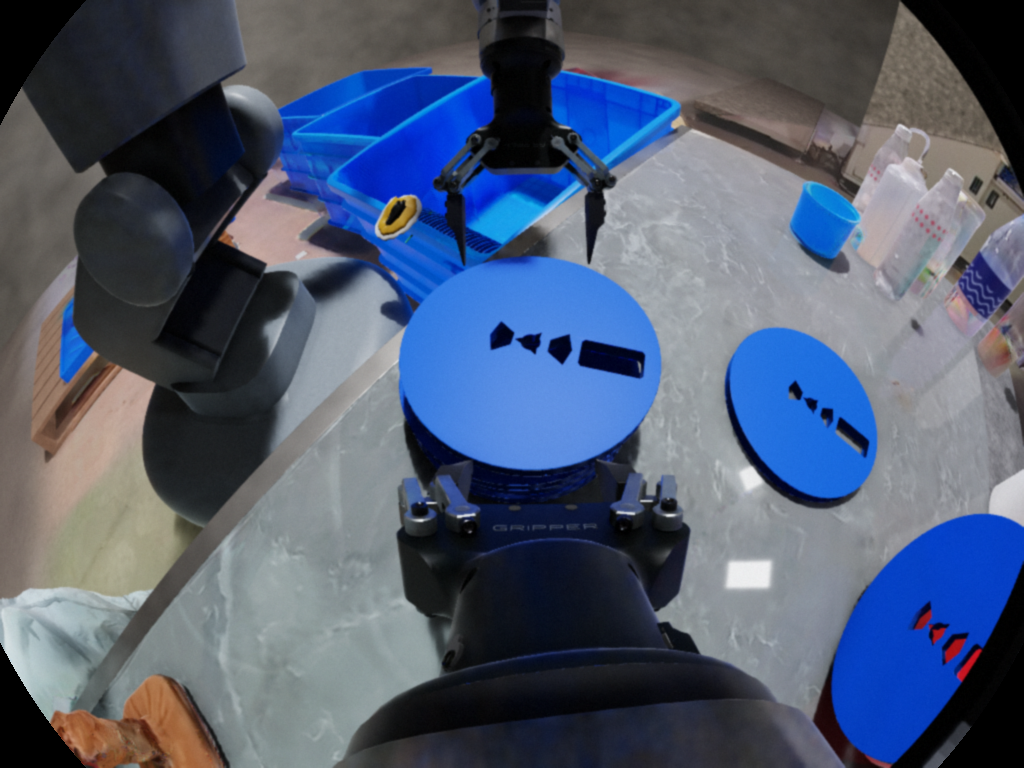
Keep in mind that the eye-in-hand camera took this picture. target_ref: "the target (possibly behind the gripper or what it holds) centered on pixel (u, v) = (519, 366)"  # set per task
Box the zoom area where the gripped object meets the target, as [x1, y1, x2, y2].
[290, 140, 780, 630]
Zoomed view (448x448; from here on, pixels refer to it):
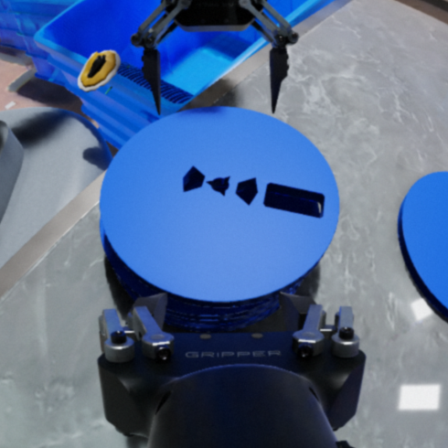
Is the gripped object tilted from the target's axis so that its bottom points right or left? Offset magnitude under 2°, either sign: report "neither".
neither
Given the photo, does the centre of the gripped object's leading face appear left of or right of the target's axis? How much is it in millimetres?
8.0 mm right
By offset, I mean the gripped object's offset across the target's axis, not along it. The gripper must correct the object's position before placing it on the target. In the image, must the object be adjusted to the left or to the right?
To the left
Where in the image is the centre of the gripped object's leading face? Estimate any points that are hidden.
(219, 194)
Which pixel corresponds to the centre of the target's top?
(209, 207)
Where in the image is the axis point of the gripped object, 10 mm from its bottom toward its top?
(219, 186)
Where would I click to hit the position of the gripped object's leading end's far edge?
(217, 115)
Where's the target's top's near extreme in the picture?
(209, 316)
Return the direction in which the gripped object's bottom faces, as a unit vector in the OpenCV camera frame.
[0.03, 0.53, 0.85]
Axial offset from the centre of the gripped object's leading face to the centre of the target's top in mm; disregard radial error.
17.1 mm
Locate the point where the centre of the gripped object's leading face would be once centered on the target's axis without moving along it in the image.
(209, 194)
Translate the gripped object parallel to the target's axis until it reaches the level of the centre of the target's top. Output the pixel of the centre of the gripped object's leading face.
(219, 207)
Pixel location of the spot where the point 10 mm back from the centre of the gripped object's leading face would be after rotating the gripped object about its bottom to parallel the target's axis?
(219, 185)
